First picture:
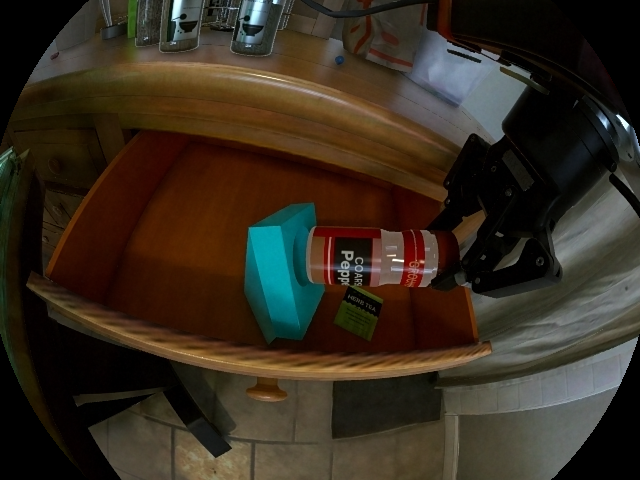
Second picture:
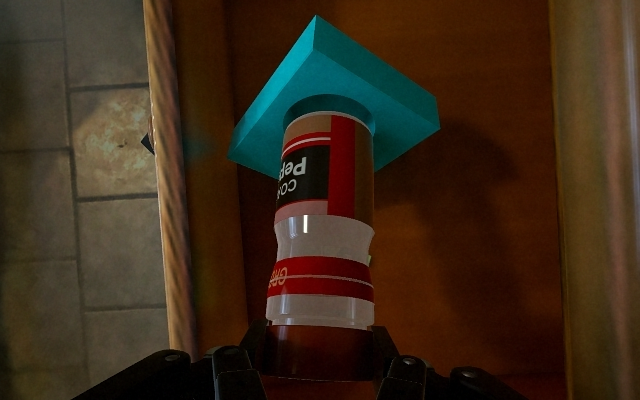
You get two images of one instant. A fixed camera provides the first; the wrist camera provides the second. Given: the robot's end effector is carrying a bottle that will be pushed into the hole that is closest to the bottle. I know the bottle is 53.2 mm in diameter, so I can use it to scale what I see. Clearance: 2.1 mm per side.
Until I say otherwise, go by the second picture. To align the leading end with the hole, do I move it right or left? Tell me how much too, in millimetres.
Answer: Left, 0.1 mm

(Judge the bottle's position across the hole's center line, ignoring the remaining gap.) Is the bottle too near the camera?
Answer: Yes

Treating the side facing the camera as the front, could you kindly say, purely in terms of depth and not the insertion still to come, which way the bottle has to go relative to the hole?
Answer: Toward the back

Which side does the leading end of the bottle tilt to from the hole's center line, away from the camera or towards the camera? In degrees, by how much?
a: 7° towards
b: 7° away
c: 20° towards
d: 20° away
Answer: a

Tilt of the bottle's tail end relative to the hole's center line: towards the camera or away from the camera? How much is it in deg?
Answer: Away, 7°

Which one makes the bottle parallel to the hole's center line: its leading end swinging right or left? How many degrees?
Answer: Right, 1°

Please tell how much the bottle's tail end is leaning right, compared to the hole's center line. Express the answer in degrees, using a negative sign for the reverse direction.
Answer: 1
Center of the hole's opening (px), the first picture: [304, 256]
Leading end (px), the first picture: [311, 254]
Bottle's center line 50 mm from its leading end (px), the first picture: [365, 256]
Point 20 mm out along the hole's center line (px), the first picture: [324, 256]
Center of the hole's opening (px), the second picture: [328, 129]
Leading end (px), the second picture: [328, 136]
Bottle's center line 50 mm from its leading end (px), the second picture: [324, 212]
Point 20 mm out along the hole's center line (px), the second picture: [327, 154]
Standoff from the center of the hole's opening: 8.2 mm
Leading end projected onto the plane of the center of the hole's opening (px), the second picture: [329, 125]
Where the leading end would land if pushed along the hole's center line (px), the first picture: [303, 254]

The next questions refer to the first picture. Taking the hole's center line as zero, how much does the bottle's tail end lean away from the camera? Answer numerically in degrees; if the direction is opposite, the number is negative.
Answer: 6
